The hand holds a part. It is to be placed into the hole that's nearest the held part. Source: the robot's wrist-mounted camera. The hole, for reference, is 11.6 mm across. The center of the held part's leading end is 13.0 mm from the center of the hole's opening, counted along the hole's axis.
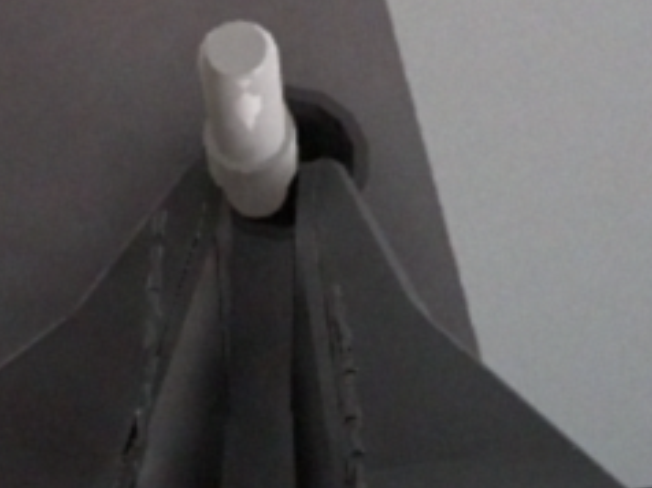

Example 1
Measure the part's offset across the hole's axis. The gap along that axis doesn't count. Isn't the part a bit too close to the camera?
Yes
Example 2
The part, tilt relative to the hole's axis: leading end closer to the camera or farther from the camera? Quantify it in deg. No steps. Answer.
1.6 deg farther
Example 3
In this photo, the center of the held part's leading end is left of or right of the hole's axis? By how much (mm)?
2.5 mm left
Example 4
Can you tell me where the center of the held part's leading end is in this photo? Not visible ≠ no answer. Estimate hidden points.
(257, 190)
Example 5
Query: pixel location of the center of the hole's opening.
(284, 161)
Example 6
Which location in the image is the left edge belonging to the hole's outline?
(214, 175)
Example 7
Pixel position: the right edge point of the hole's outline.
(354, 147)
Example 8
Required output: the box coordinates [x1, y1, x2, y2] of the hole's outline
[215, 98, 354, 227]
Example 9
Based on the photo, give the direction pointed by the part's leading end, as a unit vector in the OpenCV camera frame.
[0.07, 0.52, 0.85]
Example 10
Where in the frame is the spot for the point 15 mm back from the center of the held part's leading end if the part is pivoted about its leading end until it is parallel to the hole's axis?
(236, 93)
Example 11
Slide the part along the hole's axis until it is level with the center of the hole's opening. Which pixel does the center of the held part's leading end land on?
(272, 261)
